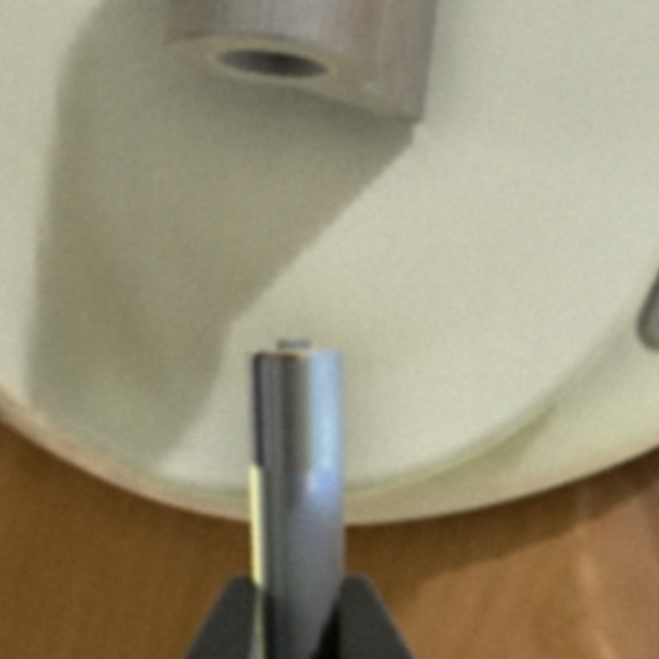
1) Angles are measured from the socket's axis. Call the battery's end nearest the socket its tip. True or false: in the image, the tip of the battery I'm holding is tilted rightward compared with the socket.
False
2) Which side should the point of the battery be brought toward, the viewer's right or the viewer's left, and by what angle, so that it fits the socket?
The viewer's right, 8°
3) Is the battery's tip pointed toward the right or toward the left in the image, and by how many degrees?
Toward the left, 8°
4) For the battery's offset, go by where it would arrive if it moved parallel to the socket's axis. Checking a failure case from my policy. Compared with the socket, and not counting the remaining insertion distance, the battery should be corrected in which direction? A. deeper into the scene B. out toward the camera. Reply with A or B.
B
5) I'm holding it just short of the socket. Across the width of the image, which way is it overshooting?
To the right.
